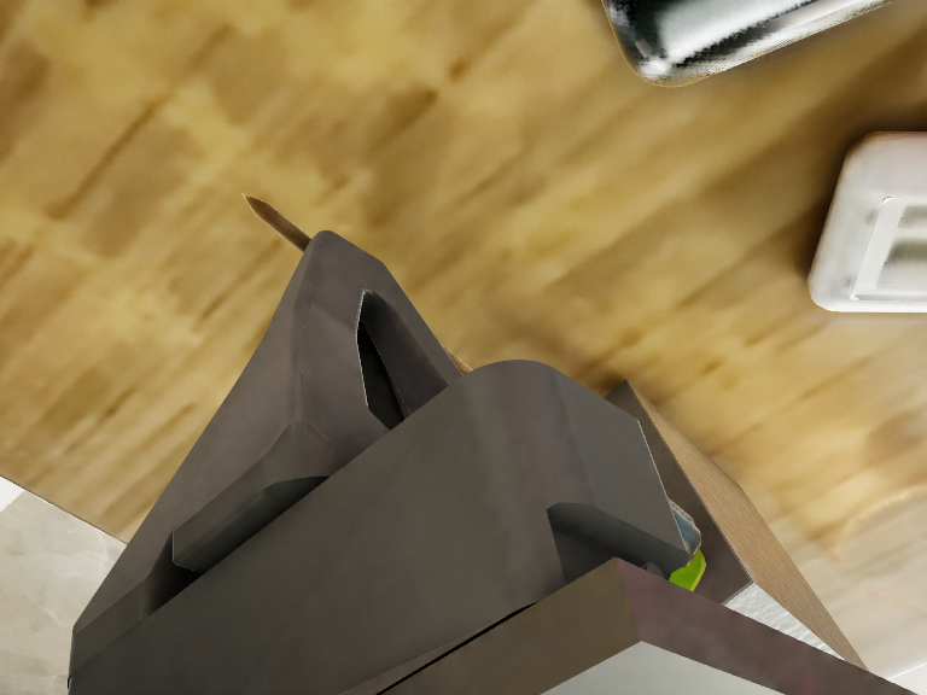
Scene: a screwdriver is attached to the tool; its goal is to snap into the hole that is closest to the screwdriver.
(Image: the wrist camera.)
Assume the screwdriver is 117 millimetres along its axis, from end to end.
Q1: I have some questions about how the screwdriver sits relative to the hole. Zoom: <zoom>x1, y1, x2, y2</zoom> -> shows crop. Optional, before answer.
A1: <zoom>590, 470, 790, 670</zoom>
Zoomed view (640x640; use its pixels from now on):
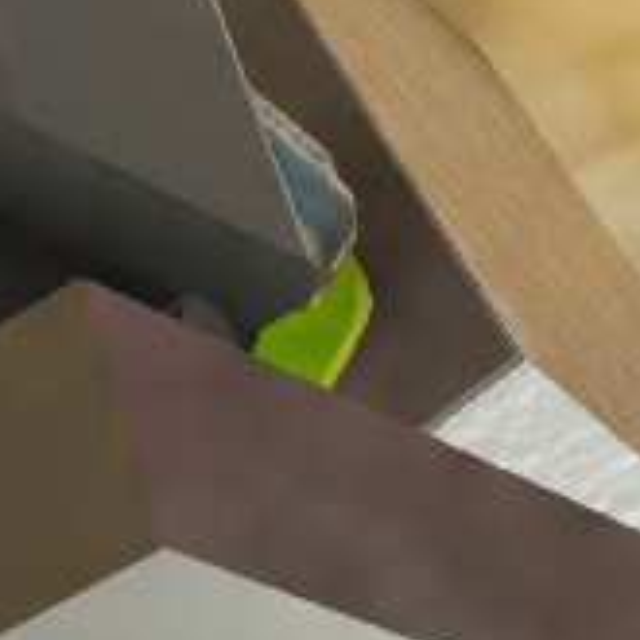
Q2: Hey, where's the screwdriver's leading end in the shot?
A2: (297, 257)
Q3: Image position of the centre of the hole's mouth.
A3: (230, 334)
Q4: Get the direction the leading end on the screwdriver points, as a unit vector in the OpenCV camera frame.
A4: [0.71, 0.58, 0.41]
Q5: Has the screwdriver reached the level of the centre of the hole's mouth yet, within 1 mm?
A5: Yes
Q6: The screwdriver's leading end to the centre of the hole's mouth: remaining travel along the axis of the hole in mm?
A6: 0.6 mm
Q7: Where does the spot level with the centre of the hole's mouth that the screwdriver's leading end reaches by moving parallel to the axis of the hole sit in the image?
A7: (302, 261)
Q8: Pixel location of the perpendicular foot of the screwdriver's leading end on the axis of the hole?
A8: (226, 330)
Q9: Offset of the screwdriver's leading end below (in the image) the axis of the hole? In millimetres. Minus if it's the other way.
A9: -6.7
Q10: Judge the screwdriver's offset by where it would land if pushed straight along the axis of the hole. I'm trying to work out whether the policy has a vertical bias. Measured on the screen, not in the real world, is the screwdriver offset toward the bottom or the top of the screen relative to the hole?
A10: Top
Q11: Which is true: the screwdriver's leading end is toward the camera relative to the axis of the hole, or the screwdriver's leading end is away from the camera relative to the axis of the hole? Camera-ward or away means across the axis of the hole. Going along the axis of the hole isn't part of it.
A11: Toward
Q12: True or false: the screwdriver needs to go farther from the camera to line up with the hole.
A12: True
